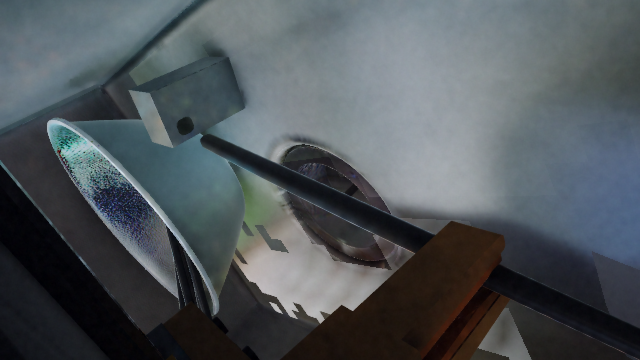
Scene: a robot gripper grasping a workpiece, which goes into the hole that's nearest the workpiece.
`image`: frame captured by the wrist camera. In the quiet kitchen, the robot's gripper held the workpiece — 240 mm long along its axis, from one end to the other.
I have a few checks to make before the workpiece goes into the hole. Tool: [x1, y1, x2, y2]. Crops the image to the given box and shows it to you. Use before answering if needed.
[160, 80, 260, 180]
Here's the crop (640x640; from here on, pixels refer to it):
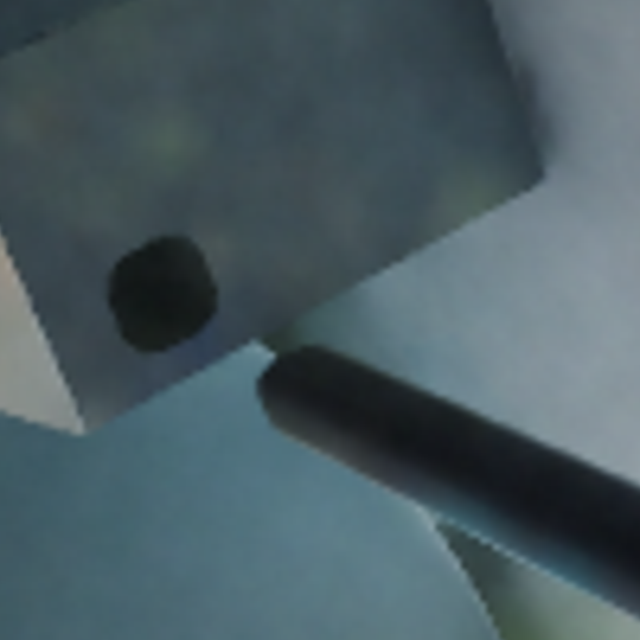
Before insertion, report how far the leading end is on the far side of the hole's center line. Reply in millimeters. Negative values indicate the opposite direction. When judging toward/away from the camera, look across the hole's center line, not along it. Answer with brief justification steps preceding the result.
Leading end at [299, 387], hole at [162, 294]
Gap along the axis ≈ 27.9 mm
Pushed straight in, it lands at [137, 346]
Its miss has a component of 13.2 px closer to the camera
Scale that way ≈ 9.38 px/mm
Offset = 13.2 / 9.38 = 1.4 mm
So: -1.4
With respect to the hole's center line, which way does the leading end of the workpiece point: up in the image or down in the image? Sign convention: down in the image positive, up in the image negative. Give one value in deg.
-4
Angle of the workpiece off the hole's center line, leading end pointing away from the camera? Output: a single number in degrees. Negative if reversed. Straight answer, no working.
12
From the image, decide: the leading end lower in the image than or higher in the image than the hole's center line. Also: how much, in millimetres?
5.5 mm lower
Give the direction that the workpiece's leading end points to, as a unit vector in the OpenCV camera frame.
[-0.56, -0.24, 0.79]
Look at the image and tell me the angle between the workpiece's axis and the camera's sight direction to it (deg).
22
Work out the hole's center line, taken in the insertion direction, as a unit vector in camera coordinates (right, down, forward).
[-0.73, -0.20, 0.65]
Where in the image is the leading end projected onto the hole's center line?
[326, 331]
